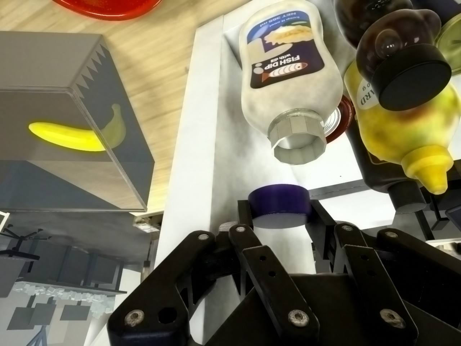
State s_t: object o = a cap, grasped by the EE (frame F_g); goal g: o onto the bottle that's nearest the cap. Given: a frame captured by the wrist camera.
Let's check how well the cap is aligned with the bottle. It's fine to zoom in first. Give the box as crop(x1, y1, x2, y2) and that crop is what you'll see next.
crop(180, 90, 370, 280)
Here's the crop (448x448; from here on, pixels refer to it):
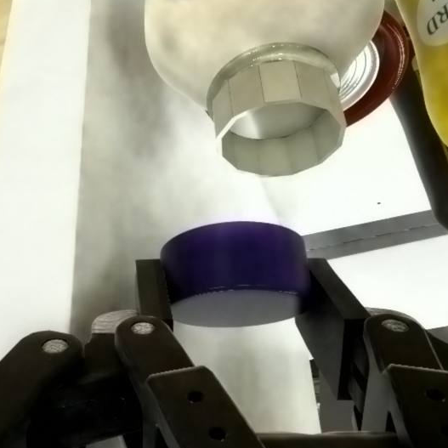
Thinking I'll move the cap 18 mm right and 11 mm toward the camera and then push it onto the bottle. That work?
Not yet. Tilt the cap's tail end 7° toward the camera, pivoting on its leading end. Then make that move, and push it straight on.
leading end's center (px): [229, 249]
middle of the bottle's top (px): [279, 142]
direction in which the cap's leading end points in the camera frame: [-0.01, -0.90, 0.44]
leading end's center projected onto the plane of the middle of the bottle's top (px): [221, 172]
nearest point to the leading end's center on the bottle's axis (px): [294, 222]
